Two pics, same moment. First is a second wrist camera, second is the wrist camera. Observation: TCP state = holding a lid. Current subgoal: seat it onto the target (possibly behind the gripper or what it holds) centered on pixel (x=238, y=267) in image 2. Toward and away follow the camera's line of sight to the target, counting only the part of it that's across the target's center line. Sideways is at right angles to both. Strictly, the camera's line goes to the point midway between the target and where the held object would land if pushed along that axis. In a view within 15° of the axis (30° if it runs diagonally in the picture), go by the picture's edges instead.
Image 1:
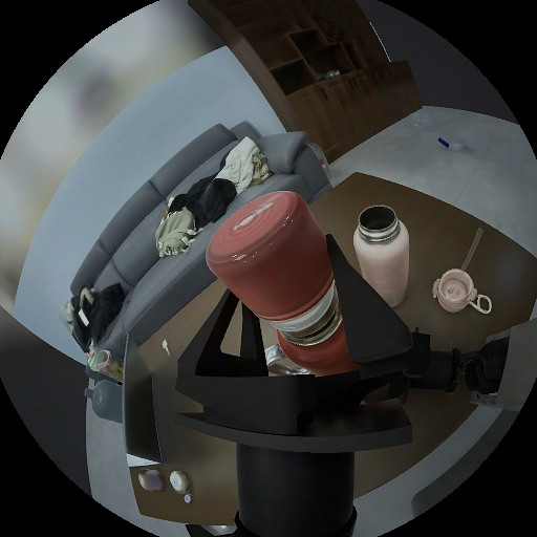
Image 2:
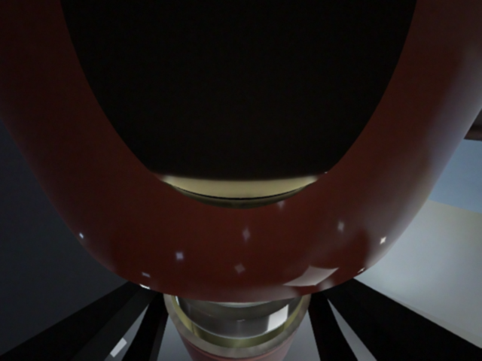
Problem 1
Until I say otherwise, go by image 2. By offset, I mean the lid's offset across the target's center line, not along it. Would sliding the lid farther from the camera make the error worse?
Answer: Yes
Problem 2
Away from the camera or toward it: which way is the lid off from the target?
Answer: away
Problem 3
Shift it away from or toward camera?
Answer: Toward
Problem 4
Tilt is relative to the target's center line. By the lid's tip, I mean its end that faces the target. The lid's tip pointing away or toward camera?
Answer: toward
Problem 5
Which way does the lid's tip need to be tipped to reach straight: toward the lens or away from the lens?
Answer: Away from the lens, by 4°.
